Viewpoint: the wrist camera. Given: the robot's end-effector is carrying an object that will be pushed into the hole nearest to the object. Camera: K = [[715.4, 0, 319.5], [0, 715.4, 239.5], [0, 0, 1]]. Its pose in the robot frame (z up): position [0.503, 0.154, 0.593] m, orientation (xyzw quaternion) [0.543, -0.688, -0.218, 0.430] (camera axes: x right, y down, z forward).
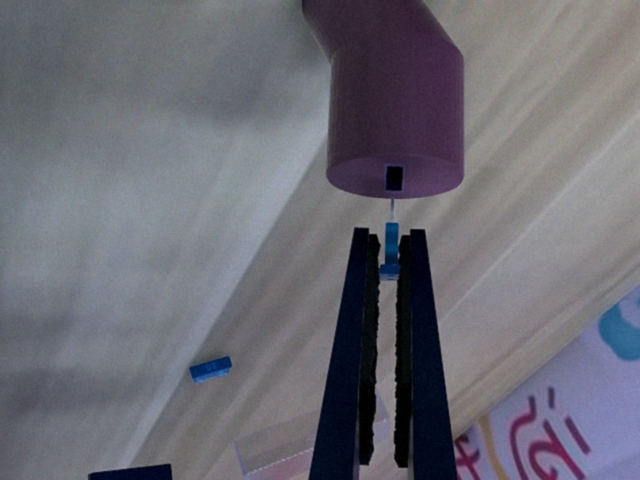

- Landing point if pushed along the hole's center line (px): (392, 184)
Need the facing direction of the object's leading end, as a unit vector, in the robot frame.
[0.43, -0.37, -0.82]
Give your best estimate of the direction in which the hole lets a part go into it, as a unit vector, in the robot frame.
[0.35, -0.39, -0.85]
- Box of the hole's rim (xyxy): [385, 166, 403, 190]
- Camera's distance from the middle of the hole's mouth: 17.6 cm
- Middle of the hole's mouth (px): (394, 179)
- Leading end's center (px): (392, 201)
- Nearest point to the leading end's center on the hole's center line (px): (393, 196)
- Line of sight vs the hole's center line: 71°
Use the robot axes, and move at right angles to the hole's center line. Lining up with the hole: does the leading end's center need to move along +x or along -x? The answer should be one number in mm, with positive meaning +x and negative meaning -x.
4.3
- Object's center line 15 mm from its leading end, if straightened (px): (390, 260)
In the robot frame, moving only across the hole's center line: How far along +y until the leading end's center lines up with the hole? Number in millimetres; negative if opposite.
0.5
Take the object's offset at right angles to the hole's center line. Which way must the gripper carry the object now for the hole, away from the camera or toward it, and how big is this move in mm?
Toward the camera, 4.5 mm.
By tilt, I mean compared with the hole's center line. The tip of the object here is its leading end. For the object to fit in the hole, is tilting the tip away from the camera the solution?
Yes
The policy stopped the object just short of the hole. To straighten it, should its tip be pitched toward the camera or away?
Its tip should be pitched away from the camera.
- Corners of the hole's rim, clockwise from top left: (385, 166), (403, 166), (401, 190), (386, 190)
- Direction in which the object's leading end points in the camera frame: [0.04, -0.99, 0.14]
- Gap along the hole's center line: 4.4 mm
